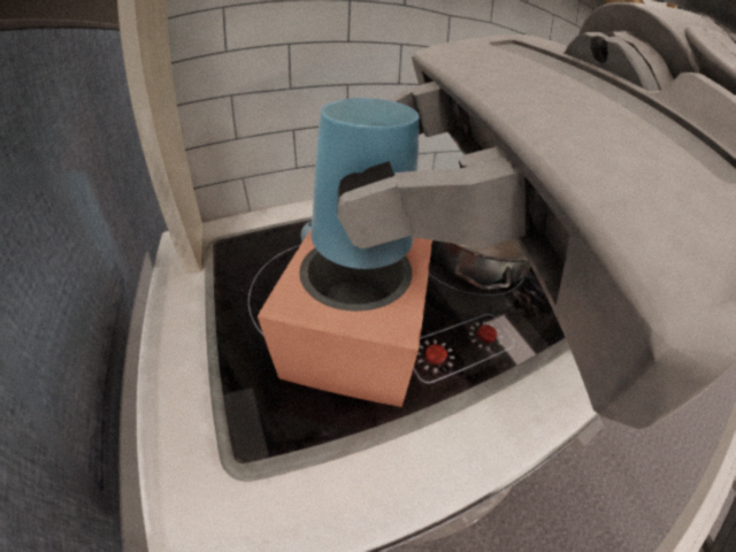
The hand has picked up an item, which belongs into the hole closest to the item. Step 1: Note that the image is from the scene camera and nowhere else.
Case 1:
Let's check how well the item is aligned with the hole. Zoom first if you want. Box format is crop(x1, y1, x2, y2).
crop(170, 10, 500, 340)
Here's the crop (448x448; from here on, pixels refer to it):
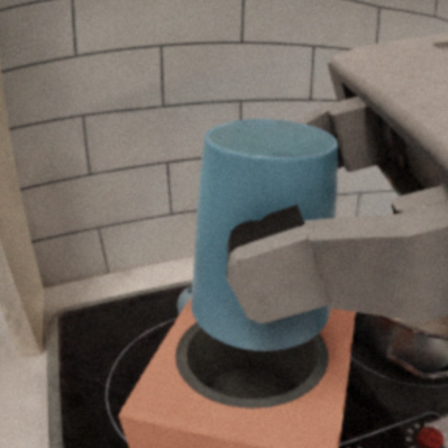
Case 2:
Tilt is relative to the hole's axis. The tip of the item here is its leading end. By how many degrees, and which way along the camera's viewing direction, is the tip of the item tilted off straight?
5° away from the camera
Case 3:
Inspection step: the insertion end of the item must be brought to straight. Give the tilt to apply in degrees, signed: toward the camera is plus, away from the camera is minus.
5°
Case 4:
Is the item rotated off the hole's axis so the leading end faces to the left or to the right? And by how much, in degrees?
left, 1°
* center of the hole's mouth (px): (252,350)
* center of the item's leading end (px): (261,302)
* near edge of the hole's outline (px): (250,398)
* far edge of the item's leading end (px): (261,263)
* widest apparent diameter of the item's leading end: 139 px
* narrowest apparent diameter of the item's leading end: 89 px
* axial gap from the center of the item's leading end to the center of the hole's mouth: 19.8 mm
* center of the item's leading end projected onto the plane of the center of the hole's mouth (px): (259,351)
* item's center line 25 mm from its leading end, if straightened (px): (263,227)
